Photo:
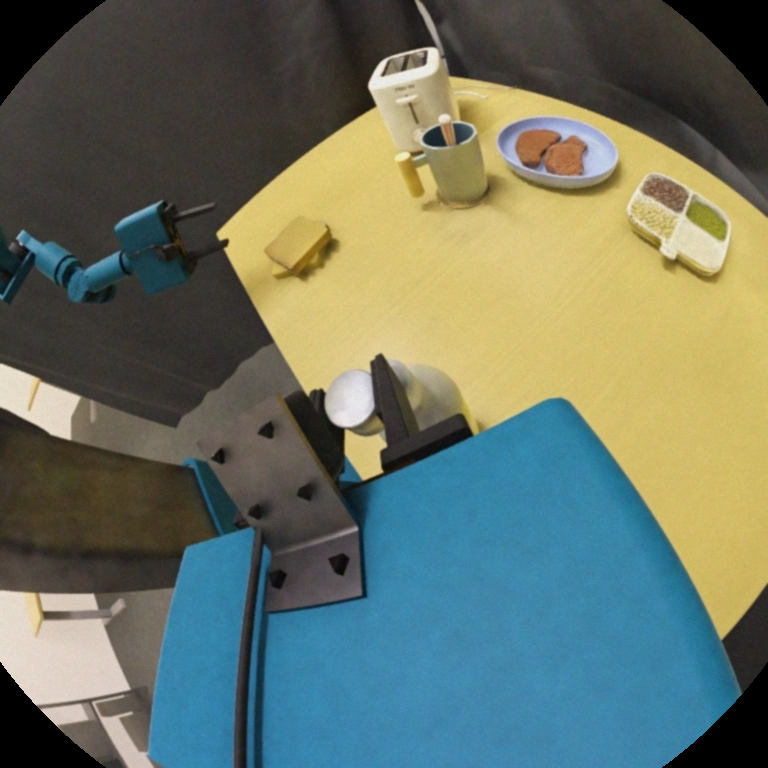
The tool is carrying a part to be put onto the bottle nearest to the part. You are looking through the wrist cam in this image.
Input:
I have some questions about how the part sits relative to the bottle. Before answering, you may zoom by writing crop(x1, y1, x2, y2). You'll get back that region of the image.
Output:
crop(260, 320, 450, 510)
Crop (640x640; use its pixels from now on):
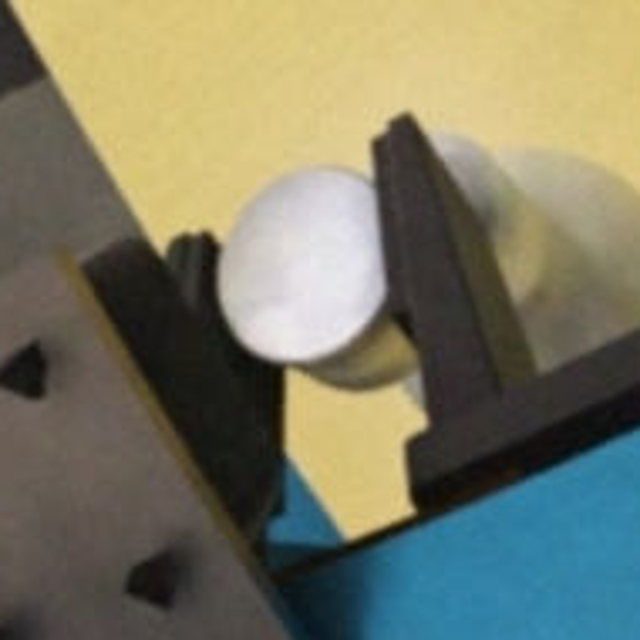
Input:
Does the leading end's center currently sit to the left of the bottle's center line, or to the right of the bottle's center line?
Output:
Left
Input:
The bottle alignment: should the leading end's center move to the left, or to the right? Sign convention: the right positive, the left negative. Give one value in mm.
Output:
8.1
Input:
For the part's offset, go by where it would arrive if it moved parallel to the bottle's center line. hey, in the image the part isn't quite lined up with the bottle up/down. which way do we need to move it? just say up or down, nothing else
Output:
up
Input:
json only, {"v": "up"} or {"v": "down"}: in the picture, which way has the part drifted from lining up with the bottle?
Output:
{"v": "down"}
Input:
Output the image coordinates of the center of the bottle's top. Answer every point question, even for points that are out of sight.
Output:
(426, 210)
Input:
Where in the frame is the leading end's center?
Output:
(369, 302)
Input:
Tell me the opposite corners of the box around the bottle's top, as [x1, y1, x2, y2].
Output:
[349, 131, 507, 292]
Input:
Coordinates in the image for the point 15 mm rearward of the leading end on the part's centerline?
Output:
(326, 275)
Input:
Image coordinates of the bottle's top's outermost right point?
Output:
(508, 199)
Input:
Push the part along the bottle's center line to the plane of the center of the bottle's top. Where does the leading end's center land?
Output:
(378, 308)
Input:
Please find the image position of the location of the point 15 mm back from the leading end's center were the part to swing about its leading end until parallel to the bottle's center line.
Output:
(326, 277)
